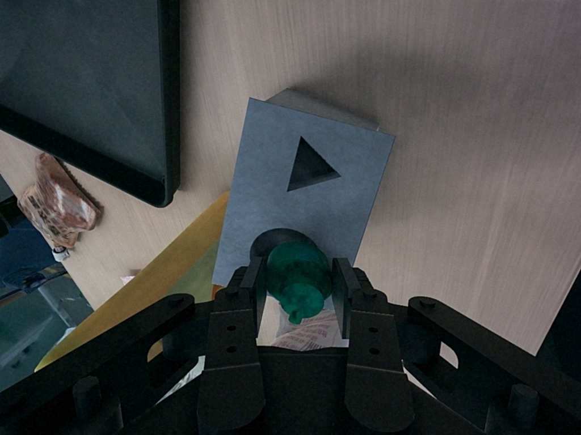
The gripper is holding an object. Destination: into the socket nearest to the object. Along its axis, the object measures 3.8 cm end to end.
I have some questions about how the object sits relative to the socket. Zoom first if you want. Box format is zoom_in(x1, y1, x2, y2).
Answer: zoom_in(180, 160, 380, 360)
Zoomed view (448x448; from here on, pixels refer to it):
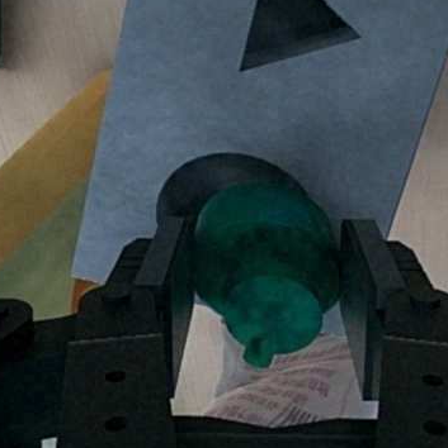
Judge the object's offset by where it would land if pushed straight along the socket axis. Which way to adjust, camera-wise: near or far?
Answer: Near.
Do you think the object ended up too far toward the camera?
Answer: No
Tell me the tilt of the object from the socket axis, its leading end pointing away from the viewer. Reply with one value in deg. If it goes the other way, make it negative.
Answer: -0.8
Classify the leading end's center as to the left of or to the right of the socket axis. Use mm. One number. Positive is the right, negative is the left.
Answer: 7.2
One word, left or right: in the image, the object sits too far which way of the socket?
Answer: right
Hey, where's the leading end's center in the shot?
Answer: [266, 238]
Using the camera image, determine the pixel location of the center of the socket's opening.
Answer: [237, 219]
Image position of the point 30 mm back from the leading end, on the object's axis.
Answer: [271, 300]
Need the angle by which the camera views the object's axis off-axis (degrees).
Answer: 25.0 deg
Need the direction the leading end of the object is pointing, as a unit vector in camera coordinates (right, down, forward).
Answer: [-0.01, -0.28, 0.96]
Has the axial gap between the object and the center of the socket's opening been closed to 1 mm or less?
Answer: yes
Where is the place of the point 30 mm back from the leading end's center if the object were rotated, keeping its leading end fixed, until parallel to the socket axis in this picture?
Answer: [270, 298]
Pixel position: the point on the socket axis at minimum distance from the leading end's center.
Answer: [237, 219]
